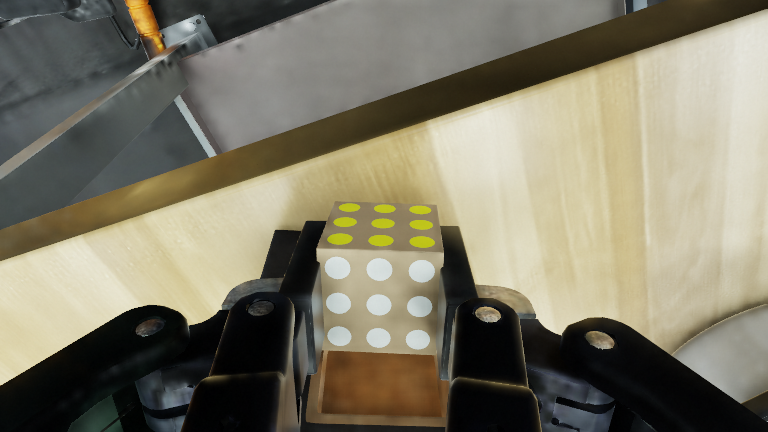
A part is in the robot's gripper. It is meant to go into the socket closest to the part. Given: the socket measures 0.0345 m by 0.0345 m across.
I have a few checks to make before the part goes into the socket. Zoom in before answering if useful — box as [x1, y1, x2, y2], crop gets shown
[260, 122, 570, 432]
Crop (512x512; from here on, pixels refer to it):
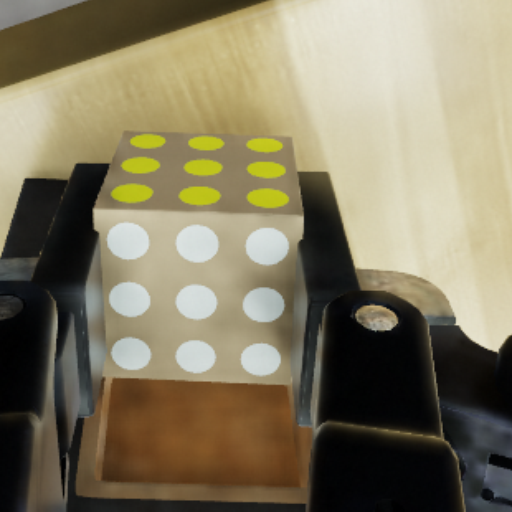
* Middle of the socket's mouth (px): (208, 390)
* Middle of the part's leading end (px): (200, 325)
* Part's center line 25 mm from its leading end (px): (202, 194)
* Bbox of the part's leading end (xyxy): [99, 275, 292, 387]
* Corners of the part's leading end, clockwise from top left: (126, 275), (283, 281), (292, 387), (99, 378)
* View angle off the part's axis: 54°
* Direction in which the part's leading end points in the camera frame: [-0.02, 0.92, 0.40]
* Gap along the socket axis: 0.0062 m
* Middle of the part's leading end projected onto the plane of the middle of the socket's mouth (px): (198, 350)
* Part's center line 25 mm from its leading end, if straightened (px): (212, 209)
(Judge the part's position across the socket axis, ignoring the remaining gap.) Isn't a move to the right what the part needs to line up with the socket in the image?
Yes
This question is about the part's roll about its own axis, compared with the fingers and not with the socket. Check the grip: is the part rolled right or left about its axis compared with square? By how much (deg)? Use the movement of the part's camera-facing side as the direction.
Left, 1°
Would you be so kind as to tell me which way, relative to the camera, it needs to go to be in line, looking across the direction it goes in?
Toward the camera
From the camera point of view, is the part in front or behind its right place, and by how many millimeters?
Behind, 8.3 mm
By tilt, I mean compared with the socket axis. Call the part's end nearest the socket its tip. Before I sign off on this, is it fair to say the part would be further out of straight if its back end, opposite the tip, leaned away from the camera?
Yes
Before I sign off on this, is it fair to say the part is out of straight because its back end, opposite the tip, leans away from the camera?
Yes
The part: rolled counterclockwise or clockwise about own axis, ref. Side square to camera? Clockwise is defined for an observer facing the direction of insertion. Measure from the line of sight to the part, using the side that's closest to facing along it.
Clockwise
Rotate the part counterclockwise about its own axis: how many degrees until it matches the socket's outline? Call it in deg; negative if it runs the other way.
4
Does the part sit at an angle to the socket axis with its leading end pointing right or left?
Right
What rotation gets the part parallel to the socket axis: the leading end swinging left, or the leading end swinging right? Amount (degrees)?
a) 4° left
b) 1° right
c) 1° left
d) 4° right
a
